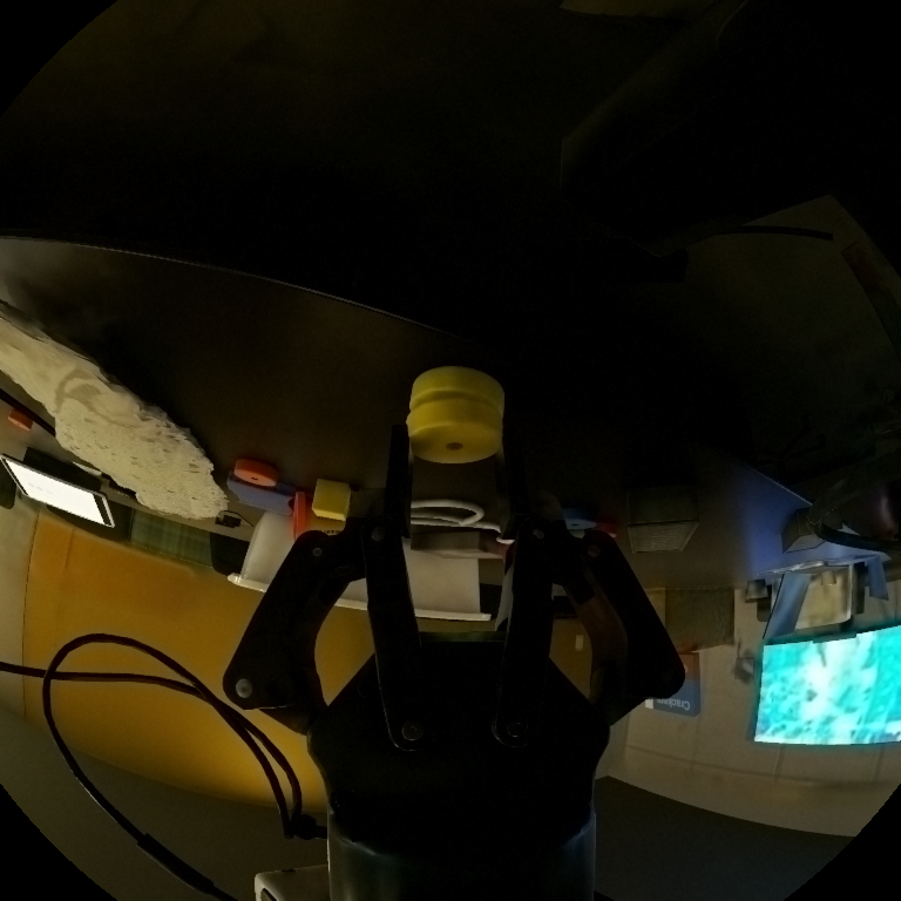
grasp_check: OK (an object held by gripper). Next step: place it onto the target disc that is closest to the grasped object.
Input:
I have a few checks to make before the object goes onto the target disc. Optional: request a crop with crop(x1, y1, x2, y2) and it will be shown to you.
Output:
crop(360, 320, 560, 520)
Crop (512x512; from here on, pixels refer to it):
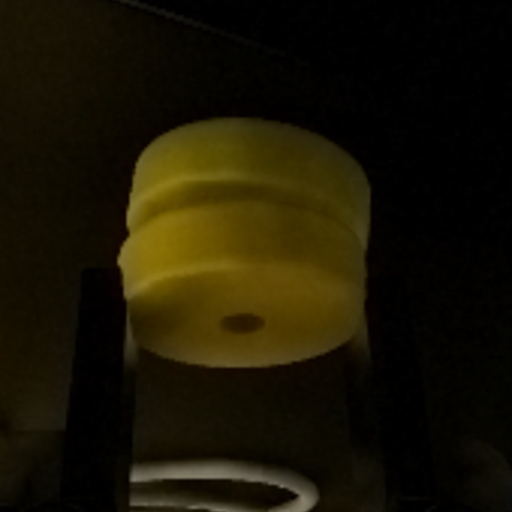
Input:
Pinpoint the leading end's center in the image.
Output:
(241, 257)
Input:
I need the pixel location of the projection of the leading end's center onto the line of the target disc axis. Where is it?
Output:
(244, 257)
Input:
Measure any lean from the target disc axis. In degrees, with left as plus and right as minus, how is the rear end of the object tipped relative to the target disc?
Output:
-7°
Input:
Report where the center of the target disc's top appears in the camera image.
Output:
(246, 243)
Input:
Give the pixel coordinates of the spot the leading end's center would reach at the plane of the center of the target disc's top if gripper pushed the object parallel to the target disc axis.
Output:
(243, 243)
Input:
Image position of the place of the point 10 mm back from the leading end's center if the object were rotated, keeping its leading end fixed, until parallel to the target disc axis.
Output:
(234, 318)
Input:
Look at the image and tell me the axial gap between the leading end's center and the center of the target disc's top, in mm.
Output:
2.4 mm
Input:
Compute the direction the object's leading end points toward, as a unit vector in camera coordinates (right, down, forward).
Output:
[-0.02, -0.92, 0.40]
